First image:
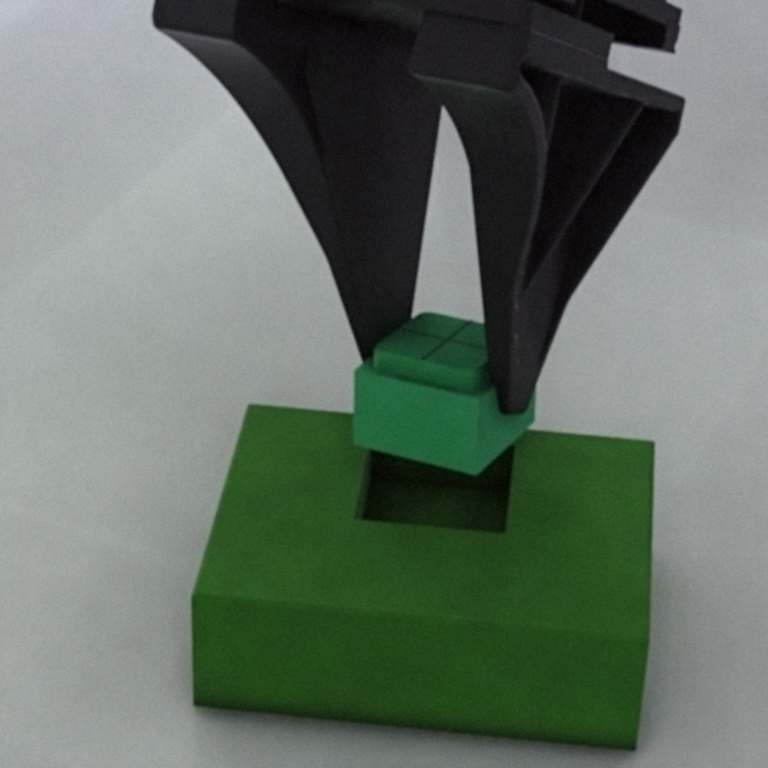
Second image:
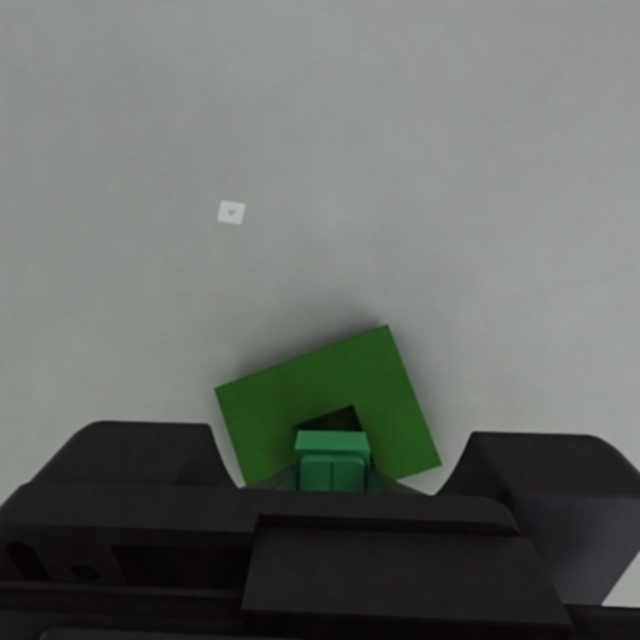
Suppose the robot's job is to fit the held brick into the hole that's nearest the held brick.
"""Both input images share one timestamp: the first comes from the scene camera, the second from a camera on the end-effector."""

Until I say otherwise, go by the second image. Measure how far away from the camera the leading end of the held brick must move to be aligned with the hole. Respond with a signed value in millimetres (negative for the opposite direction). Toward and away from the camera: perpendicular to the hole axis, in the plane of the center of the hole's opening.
-3
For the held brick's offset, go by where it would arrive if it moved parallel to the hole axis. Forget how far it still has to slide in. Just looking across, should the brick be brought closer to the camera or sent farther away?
closer
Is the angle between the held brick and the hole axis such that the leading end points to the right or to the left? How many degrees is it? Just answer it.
7° left
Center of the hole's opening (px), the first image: [436, 481]
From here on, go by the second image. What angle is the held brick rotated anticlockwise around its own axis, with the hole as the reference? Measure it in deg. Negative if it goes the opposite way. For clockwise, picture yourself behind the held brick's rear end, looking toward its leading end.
-22
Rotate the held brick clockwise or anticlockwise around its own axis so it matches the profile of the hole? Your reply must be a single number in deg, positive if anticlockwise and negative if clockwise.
22
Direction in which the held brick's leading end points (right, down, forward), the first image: [-0.01, 0.91, 0.43]
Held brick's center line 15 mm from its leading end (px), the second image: [331, 480]
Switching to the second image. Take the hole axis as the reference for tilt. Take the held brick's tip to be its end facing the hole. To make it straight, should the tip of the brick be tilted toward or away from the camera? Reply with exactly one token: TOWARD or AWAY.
AWAY
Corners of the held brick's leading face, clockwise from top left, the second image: [298, 430], [365, 431], [363, 495], [297, 493]
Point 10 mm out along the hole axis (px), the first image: [438, 446]
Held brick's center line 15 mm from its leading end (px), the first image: [446, 375]
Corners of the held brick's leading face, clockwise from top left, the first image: [352, 444], [415, 393], [535, 422], [476, 476]
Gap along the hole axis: 12 mm
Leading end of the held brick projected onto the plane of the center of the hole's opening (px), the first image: [442, 473]
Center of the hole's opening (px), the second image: [333, 448]
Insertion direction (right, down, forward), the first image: [-0.03, 0.83, 0.56]
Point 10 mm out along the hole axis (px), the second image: [331, 454]
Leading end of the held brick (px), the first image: [445, 433]
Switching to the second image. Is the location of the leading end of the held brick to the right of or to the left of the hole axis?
Right
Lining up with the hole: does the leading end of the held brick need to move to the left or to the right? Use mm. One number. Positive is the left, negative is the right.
1
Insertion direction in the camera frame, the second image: [0.11, 0.06, 0.99]
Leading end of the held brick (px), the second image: [331, 463]
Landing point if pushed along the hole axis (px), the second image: [333, 454]
